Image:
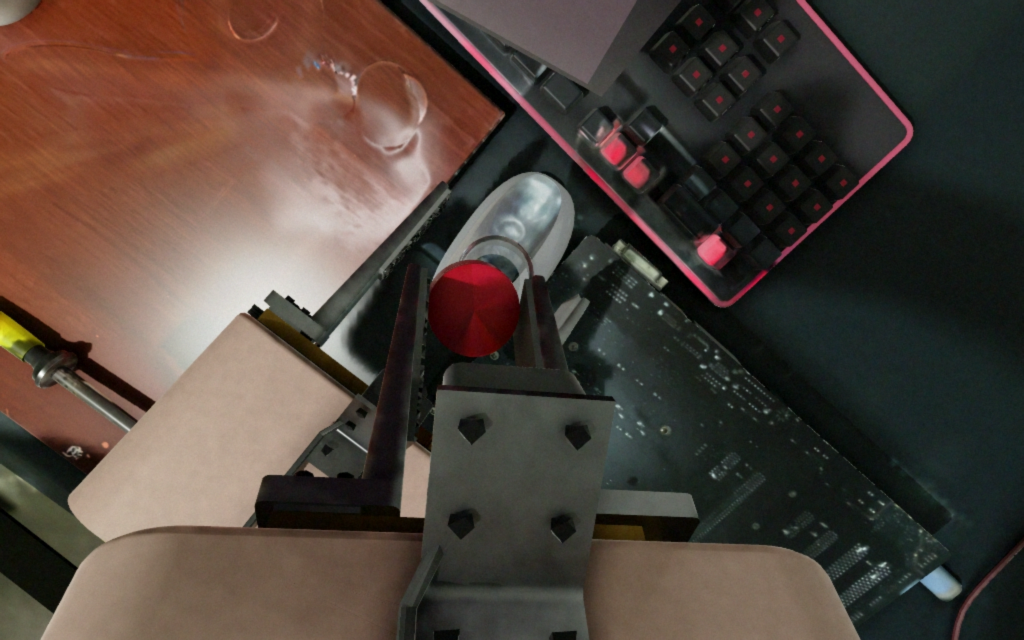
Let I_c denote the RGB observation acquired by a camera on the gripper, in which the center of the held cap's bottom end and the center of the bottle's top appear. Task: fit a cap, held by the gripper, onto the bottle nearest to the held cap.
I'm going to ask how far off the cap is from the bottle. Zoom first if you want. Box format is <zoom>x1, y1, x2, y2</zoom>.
<zoom>360, 200, 580, 420</zoom>
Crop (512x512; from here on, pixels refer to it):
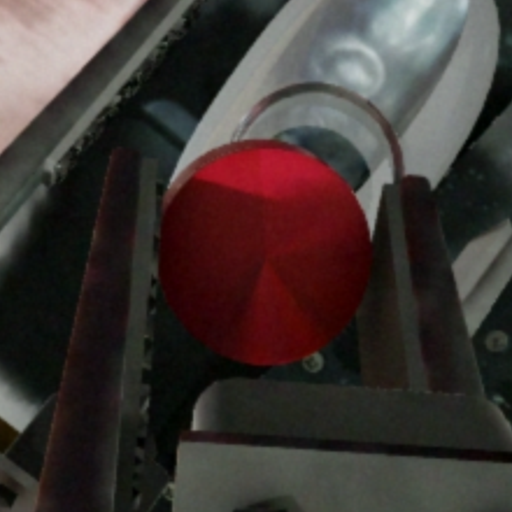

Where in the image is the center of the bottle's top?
(308, 189)

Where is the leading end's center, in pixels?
(258, 242)

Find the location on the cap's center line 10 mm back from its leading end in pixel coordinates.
(262, 251)

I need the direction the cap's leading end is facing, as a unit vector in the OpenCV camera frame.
[-0.12, -0.14, 0.98]

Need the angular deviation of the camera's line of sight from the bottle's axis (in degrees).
9

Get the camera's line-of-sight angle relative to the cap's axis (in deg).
8

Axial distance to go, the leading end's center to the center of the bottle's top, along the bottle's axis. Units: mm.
Unclear from nearly end-on: roughly 0 to 15 mm. A side view would help.

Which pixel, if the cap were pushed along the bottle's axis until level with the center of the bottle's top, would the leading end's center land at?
(261, 236)

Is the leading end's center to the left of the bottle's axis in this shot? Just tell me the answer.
Yes

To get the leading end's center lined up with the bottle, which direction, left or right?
Right

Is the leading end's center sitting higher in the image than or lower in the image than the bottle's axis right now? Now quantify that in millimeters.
7 mm lower

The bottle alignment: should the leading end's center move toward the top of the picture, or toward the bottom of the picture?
Up

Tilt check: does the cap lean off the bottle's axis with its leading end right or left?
Left

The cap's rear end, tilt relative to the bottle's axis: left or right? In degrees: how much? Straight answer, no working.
8° right

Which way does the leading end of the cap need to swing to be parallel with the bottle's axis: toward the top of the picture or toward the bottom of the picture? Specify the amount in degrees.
4° up

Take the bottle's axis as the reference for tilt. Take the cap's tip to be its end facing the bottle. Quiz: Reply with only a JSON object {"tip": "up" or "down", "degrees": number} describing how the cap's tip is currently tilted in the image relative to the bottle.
{"tip": "down", "degrees": 4}

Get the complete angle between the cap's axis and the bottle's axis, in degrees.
9
